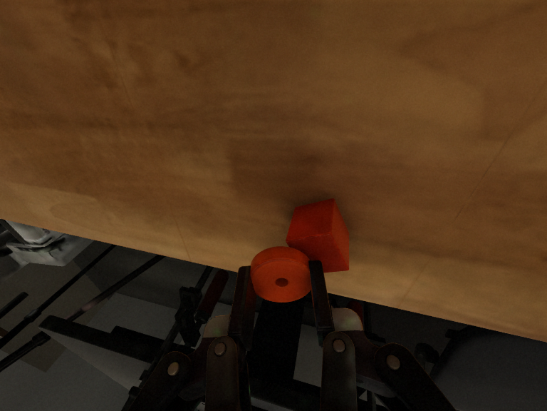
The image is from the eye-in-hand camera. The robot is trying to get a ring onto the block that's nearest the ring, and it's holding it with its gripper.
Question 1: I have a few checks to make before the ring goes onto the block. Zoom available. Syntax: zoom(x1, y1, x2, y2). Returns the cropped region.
zoom(160, 150, 390, 380)
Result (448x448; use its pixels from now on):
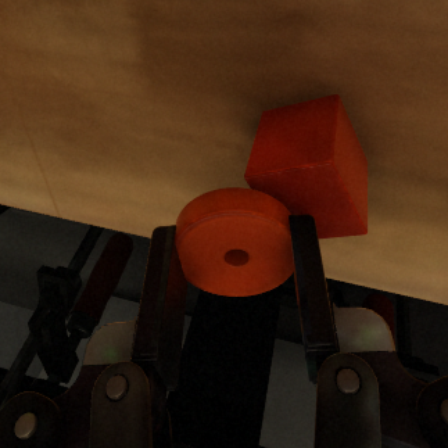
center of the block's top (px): x=305, y=207
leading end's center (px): x=235, y=231
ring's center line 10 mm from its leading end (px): x=235, y=257
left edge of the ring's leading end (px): x=175, y=225
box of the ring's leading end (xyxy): [175, 186, 295, 270]
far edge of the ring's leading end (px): x=230, y=271
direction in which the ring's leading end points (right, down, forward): [0.03, -0.52, 0.85]
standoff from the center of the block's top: 8.6 mm
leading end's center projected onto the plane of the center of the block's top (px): x=241, y=209
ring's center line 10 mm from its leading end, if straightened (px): x=227, y=259
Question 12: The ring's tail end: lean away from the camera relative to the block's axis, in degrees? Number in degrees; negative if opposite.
-8
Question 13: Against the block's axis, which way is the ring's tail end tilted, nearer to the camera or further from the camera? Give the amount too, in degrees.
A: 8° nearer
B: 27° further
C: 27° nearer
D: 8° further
A
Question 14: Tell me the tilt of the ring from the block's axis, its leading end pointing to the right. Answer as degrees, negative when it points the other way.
-12
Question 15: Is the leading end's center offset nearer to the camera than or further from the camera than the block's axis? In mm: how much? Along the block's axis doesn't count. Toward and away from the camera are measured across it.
further, 8.8 mm
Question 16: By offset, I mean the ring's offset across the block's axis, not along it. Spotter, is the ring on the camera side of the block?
No
